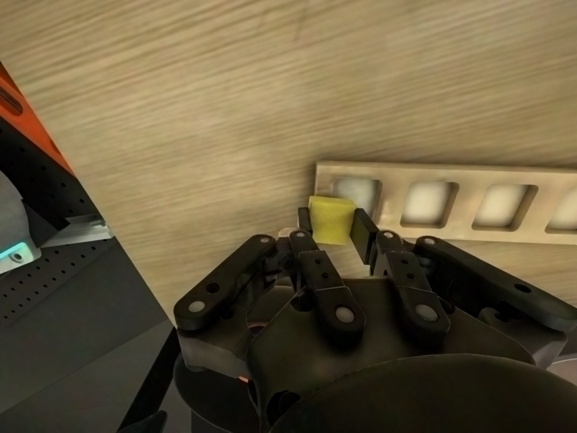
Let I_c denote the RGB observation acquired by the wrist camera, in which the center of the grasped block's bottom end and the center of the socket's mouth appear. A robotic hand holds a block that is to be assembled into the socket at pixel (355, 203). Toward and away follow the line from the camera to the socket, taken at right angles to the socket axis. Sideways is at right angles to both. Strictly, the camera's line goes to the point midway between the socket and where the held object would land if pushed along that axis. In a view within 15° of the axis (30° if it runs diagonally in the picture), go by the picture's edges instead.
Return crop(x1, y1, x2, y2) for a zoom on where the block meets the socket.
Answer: crop(250, 90, 440, 280)
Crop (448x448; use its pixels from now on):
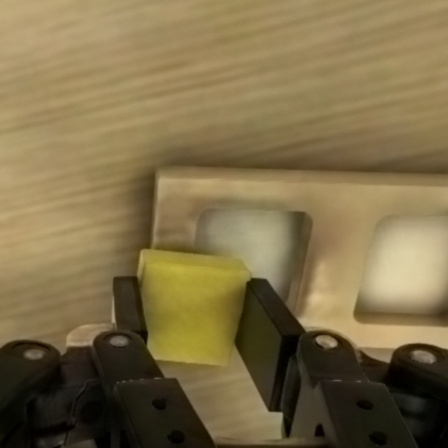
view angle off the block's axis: 28°
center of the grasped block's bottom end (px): (182, 300)
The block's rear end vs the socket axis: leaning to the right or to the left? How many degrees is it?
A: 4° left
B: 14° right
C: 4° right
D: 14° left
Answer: C
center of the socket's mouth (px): (247, 266)
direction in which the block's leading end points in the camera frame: [-0.02, -0.44, 0.90]
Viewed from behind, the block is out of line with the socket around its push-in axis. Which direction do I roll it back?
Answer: Counterclockwise
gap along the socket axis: 7 mm
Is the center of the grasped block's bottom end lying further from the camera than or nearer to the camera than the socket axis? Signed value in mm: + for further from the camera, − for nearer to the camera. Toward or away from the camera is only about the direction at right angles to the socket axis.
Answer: +1
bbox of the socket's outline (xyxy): [186, 207, 315, 321]
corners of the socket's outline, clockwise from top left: (198, 207), (315, 212), (292, 321), (186, 316)
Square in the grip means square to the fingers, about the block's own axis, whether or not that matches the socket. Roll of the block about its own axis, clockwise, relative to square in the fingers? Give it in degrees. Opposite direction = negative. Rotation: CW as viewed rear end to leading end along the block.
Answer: +6
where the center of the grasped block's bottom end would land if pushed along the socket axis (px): (181, 290)
